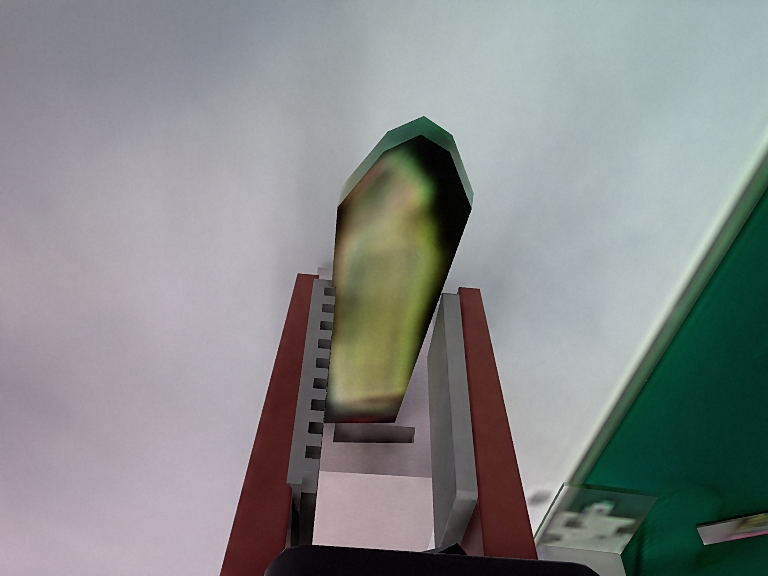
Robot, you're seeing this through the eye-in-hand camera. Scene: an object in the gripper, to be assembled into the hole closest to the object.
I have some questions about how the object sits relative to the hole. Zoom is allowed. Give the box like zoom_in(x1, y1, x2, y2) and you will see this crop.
zoom_in(160, 110, 550, 500)
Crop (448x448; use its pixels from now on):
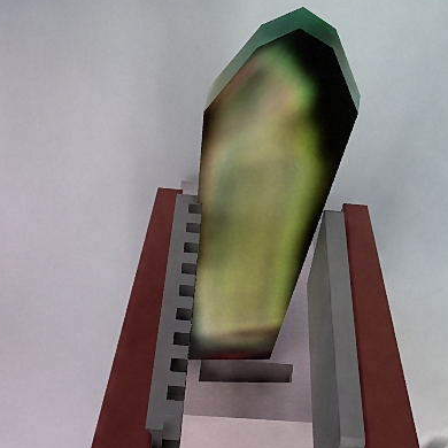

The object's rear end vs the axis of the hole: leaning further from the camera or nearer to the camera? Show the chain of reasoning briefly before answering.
If it were straight, the object would be seen about 40° from end-on
It's seen about 23° from end-on
Its rear end leans 40 - 23 = 17° nearer to the camera, so its leading end points further from the camera
So: Nearer

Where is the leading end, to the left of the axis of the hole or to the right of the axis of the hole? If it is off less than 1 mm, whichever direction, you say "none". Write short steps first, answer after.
Leading end at (229, 352), hole at (246, 372)
Gap along the axis ≈ 1.4 mm
Pushed straight in, it lands at (228, 356)
Its miss has a component of 20.0 px to the left
Scale that way ≈ 4.67 px/mm
Offset = 20.0 / 4.67 = 4.3 mm
So: Left

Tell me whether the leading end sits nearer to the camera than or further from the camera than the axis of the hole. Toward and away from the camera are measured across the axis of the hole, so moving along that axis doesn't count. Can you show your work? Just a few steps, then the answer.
Leading end at (229, 352), hole at (246, 372)
Gap along the axis ≈ 1.4 mm
Pushed straight in, it lands at (228, 356)
Its miss has a component of 13.0 px further from the camera
Scale that way ≈ 3.7 px/mm
Offset = 13.0 / 3.7 = 3.5 mm
So: Further

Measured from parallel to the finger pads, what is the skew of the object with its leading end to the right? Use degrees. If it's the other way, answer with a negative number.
0

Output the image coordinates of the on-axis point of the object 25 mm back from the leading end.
(239, 300)

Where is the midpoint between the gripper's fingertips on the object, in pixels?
(256, 242)

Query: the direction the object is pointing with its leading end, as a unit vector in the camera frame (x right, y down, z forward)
[-0.10, 0.55, 0.83]

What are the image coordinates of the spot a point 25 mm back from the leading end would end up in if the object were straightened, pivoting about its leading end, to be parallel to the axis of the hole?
(241, 269)
